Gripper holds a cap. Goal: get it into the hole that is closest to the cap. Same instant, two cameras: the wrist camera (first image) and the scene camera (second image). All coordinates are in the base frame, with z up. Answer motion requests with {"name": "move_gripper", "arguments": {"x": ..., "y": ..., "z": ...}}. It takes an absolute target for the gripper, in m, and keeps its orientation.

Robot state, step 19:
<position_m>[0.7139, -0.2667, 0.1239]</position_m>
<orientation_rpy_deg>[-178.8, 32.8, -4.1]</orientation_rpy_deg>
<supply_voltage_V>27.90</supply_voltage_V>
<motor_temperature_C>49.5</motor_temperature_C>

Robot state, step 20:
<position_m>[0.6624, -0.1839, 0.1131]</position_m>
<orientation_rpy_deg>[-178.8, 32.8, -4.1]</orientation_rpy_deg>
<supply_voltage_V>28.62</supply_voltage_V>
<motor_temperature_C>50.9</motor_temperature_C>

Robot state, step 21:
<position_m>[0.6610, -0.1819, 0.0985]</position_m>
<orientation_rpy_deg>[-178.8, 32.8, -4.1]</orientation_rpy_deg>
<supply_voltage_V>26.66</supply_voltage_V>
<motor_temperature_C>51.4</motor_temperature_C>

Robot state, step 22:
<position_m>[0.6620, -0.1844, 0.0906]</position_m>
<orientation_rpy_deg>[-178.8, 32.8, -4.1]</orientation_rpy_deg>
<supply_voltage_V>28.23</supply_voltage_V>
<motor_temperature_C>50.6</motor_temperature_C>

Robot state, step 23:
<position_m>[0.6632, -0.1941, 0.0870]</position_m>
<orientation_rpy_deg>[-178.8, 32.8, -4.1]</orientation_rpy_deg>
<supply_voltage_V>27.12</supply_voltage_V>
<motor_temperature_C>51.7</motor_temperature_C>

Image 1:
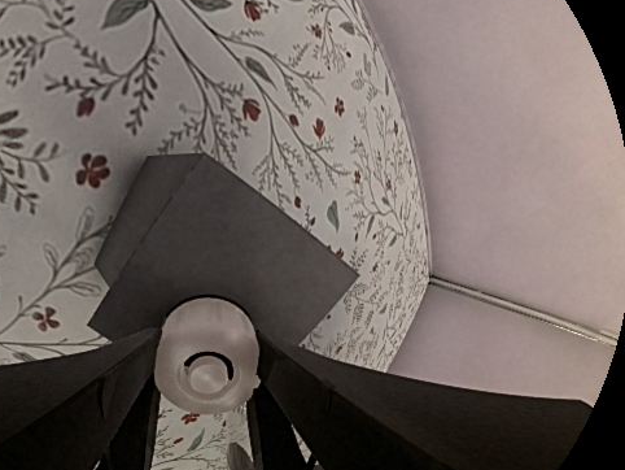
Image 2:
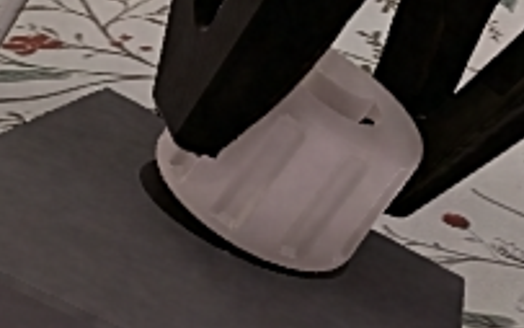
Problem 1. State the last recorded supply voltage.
27.12 V

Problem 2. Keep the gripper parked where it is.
{"name": "move_gripper", "arguments": {"x": 0.6632, "y": -0.1941, "z": 0.0870}}
